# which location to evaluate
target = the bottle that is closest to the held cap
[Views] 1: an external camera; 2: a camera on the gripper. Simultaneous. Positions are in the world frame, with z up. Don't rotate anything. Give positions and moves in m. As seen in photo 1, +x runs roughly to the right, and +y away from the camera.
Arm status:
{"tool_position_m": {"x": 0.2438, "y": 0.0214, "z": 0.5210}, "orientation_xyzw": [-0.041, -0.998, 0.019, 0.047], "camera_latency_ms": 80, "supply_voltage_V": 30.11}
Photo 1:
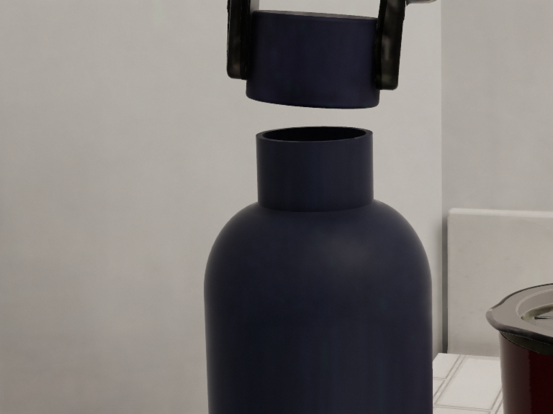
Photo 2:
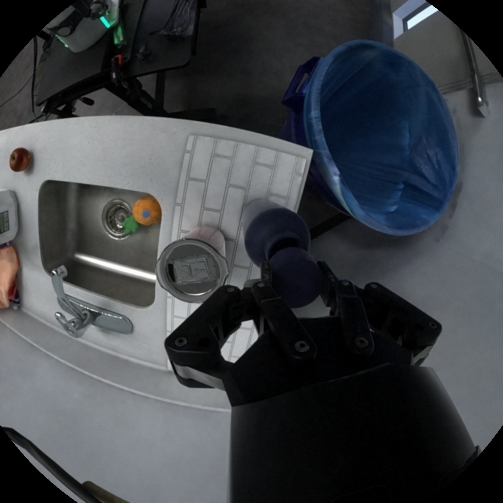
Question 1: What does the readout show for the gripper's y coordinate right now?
0.0214
